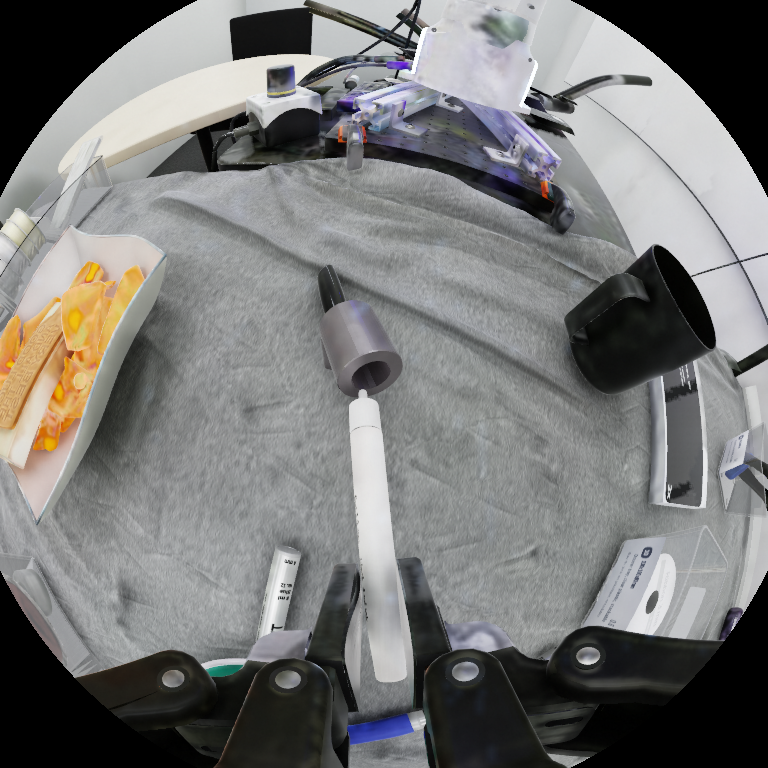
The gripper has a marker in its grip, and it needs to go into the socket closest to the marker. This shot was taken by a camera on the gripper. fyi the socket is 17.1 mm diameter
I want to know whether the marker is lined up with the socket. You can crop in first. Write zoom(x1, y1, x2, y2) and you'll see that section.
zoom(300, 340, 450, 490)
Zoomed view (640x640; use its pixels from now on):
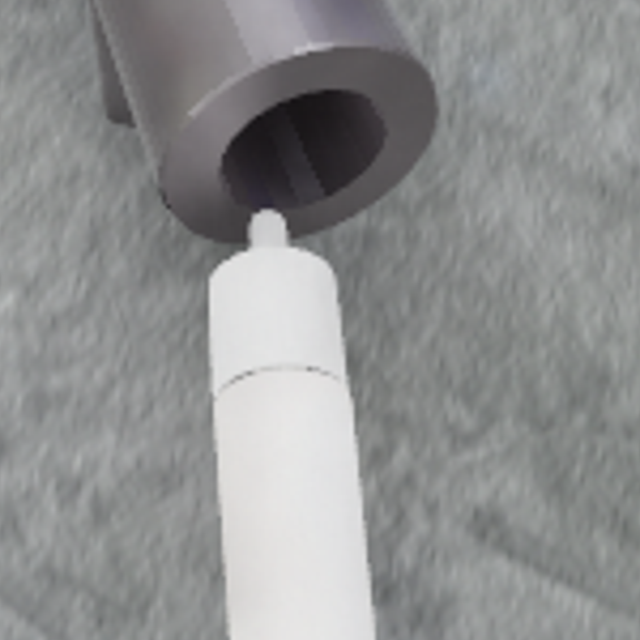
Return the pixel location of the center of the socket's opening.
(304, 153)
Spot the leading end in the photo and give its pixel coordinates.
(266, 214)
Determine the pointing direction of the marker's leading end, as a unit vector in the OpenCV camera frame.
[-0.10, -0.76, 0.65]
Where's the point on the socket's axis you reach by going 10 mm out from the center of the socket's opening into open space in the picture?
(340, 233)
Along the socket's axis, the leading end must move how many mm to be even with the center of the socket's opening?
2 mm
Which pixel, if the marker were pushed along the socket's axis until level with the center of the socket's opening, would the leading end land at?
(261, 201)
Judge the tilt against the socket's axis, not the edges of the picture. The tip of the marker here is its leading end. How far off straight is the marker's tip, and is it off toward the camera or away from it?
7°, away from the camera
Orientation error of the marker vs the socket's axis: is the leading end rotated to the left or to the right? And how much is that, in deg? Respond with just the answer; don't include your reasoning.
right, 14°
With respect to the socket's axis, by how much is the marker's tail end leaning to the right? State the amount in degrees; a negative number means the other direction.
-14
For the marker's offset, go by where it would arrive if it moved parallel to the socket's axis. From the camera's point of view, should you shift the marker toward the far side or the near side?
The near side
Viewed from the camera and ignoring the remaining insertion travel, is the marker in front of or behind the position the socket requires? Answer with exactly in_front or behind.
behind
